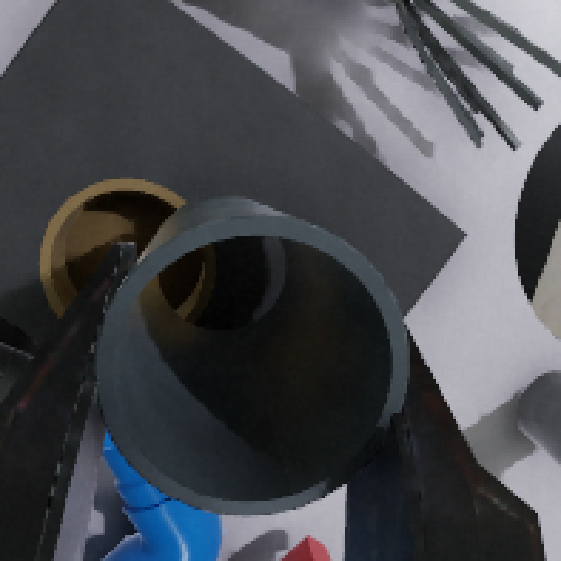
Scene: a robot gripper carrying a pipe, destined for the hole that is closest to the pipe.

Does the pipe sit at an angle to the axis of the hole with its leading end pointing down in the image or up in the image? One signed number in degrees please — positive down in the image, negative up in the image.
3

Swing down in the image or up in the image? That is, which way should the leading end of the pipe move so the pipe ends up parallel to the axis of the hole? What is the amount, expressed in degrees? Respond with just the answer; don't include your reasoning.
3° up

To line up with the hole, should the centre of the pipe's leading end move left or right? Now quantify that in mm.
19.8 mm left

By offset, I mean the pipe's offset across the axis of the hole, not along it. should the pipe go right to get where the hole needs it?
no

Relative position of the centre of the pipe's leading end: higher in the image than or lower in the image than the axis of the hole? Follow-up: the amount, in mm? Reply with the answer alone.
1.4 mm higher
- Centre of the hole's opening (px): x=126, y=267
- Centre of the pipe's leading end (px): x=221, y=268
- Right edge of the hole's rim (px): x=204, y=268
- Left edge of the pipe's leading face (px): x=148, y=267
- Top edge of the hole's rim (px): x=125, y=189
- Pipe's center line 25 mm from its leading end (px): x=228, y=289
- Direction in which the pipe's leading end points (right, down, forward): [0.01, -0.03, 1.00]

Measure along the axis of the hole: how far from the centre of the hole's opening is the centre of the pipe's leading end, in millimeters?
Unclear from nearly end-on: probably 0 to 12 mm. A look from the side would help.
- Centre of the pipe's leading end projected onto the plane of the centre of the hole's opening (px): x=220, y=261
